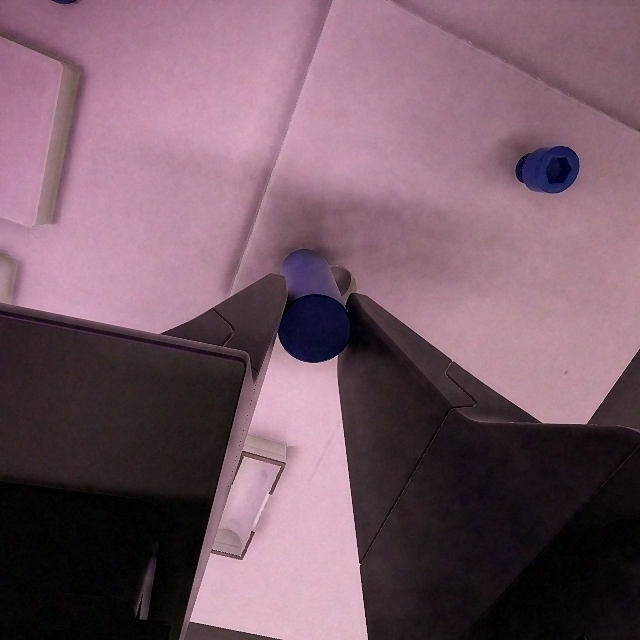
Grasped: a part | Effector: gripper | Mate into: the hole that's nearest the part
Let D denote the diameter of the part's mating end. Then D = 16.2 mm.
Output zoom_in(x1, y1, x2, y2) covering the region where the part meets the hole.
zoom_in(210, 180, 370, 340)
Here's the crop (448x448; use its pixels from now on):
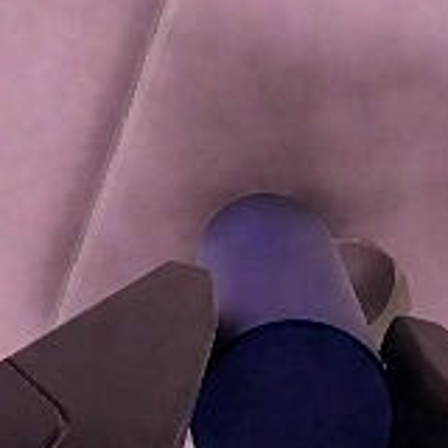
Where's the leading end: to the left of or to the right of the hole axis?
left
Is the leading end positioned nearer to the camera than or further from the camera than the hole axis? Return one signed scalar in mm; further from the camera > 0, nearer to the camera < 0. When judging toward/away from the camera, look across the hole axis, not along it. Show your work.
Leading end at (266, 261), hole at (341, 307)
Gap along the axis ≈ 2.3 mm
Pushed straight in, it lands at (265, 256)
Its miss has a component of 67.6 px nearer to the camera
Scale that way ≈ 8.09 px/mm
Offset = 67.6 / 8.09 = 8.4 mm
Answer: -8.4
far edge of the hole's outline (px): (356, 371)
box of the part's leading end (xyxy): [197, 192, 335, 327]
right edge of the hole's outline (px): (409, 290)
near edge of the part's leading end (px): (249, 194)
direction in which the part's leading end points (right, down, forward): [-0.07, -0.35, 0.94]
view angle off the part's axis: 14 deg
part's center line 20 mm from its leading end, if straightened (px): (273, 310)
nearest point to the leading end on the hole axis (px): (343, 312)
